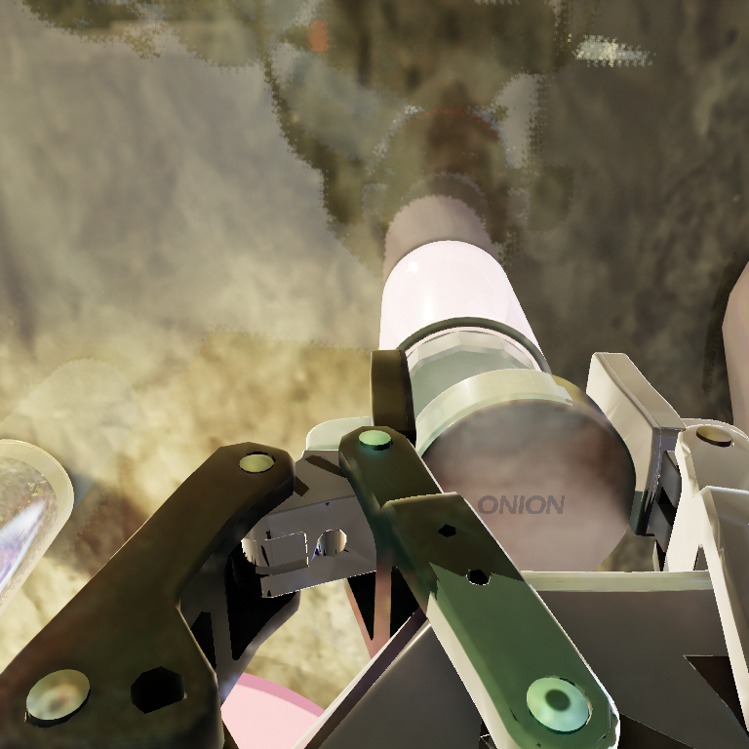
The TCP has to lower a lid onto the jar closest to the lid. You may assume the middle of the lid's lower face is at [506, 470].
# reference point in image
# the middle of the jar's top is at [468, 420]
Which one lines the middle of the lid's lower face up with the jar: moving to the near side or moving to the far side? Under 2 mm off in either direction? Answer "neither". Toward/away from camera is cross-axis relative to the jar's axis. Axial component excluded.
neither
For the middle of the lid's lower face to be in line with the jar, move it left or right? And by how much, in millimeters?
5.6 mm left
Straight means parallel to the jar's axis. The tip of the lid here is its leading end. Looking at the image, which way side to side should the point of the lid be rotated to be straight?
Right
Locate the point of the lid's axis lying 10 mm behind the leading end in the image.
[517, 496]
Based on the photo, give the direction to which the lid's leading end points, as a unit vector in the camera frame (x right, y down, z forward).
[-0.04, -0.38, 0.93]
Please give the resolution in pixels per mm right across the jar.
4.4
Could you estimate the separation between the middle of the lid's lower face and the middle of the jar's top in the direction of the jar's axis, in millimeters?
25.7
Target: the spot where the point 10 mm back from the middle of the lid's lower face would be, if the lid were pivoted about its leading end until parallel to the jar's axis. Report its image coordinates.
[513, 497]
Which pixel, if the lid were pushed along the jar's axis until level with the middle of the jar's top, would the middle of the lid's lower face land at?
[492, 413]
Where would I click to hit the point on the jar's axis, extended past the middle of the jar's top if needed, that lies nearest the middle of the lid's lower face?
[479, 478]
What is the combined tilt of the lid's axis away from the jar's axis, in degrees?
3.7
